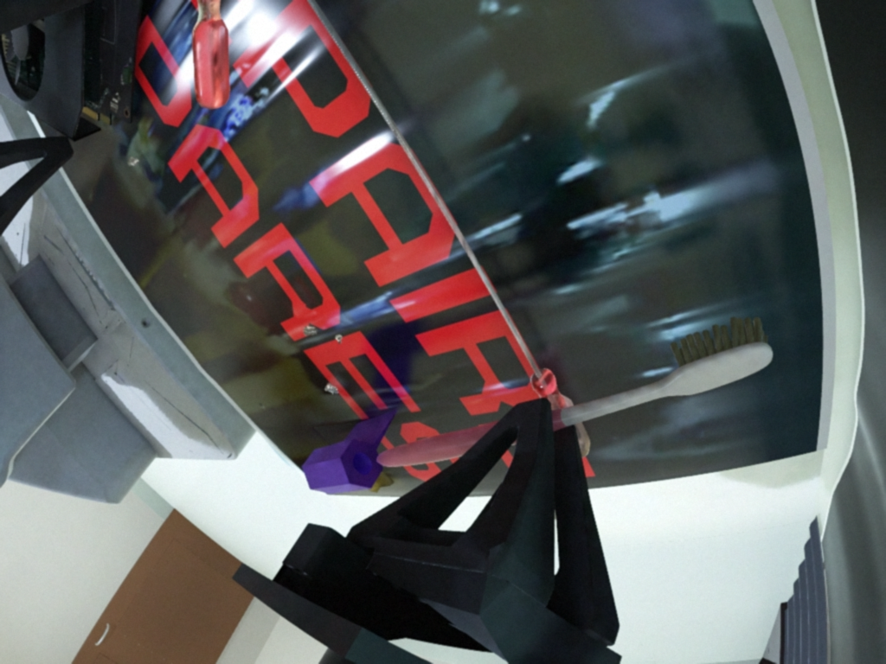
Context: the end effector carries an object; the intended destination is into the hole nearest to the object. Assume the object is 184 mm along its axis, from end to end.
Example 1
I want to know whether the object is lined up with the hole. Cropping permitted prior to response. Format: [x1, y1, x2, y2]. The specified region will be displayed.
[330, 400, 450, 520]
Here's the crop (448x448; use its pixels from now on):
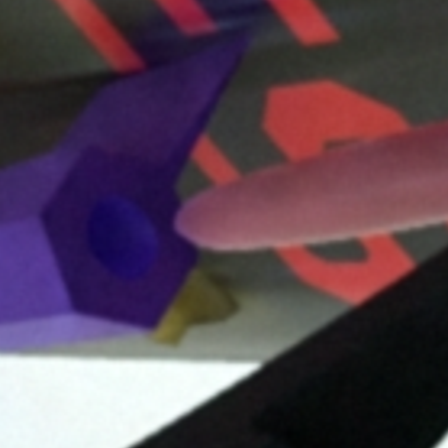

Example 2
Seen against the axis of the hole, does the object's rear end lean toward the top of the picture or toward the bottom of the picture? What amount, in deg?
down, 1°

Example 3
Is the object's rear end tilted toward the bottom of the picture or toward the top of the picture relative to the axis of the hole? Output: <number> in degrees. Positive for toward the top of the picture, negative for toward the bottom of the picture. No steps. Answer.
-1

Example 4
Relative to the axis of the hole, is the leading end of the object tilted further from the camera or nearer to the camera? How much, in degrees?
further, 2°

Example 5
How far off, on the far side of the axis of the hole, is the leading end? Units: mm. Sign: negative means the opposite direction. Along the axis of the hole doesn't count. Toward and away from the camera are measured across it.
4.4

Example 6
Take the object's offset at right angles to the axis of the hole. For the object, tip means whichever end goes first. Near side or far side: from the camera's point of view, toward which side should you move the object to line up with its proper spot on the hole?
Near side

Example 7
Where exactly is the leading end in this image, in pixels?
(182, 226)

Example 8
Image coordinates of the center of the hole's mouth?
(122, 237)

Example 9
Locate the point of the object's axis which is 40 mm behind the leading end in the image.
(373, 185)

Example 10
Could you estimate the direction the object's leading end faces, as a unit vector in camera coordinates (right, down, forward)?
[-0.69, 0.34, 0.65]

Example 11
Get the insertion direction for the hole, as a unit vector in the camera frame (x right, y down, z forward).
[-0.71, 0.35, 0.61]

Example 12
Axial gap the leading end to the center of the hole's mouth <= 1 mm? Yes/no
no

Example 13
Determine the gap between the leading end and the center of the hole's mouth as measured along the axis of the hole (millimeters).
8.5 mm

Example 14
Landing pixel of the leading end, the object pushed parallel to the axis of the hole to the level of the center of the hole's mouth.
(146, 234)

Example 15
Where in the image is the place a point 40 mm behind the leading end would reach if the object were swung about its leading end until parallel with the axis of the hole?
(381, 180)
